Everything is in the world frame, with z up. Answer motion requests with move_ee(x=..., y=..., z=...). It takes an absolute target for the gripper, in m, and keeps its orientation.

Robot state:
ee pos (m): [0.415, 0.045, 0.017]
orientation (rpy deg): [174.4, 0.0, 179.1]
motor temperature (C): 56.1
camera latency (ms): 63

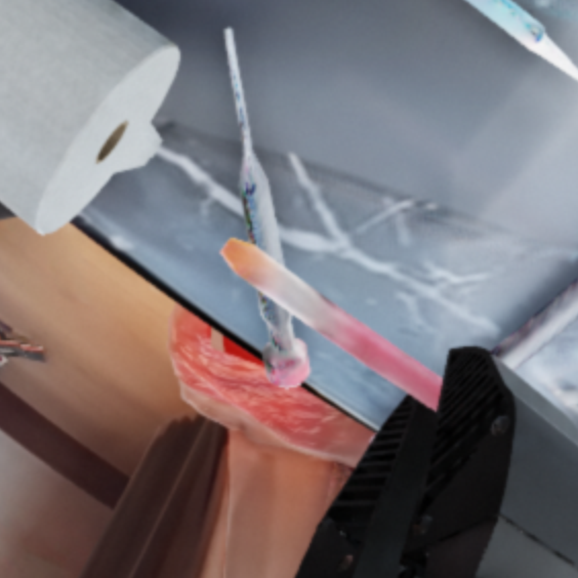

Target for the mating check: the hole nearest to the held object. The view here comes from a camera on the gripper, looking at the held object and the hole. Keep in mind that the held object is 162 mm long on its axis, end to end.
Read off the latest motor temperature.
56.1 C
